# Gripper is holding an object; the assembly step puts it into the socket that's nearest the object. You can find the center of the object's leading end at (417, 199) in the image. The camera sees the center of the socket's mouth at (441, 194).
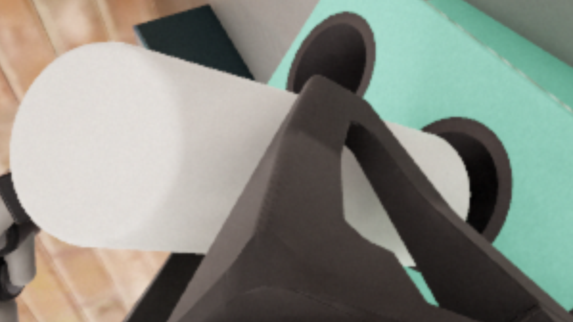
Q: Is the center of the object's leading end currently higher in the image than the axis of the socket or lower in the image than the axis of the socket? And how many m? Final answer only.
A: 0.003 m lower
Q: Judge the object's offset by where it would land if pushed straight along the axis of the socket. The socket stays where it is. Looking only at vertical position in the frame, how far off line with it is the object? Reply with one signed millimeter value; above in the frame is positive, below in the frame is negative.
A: -3 mm
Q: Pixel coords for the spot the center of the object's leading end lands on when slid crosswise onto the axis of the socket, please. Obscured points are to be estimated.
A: (420, 186)
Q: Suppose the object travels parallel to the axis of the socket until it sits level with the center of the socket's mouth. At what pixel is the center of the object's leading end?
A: (438, 206)
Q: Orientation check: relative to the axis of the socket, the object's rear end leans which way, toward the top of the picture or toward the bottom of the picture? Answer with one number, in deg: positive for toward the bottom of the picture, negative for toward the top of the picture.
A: +6
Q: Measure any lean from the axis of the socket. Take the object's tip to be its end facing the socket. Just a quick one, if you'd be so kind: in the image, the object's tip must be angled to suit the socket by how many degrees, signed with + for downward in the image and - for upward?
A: +6°
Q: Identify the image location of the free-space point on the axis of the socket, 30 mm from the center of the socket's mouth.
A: (365, 166)
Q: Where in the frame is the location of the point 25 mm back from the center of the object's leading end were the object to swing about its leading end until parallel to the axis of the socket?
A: (350, 176)
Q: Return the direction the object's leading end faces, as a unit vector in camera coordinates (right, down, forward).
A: [0.68, 0.12, 0.72]
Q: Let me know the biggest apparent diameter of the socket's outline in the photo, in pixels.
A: 131
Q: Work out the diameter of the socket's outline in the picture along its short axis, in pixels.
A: 102
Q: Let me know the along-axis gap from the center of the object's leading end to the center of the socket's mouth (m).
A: 0.009
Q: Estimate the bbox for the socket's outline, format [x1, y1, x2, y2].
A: [391, 131, 498, 259]
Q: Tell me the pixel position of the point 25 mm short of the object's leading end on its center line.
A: (347, 187)
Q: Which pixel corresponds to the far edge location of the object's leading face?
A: (373, 183)
